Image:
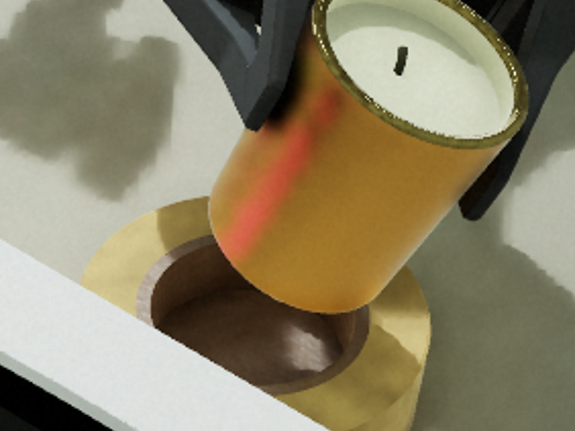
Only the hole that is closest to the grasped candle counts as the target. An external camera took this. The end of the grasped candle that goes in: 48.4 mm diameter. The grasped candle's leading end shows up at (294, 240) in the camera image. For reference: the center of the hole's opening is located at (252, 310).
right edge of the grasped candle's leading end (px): (381, 275)
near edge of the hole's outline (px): (242, 384)
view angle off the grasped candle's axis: 50°
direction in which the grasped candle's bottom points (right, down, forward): [-0.34, 0.57, 0.75]
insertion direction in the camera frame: [0.00, 0.67, 0.74]
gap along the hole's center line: 24.5 mm
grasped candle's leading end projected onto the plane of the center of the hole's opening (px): (284, 313)
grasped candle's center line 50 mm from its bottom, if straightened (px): (318, 73)
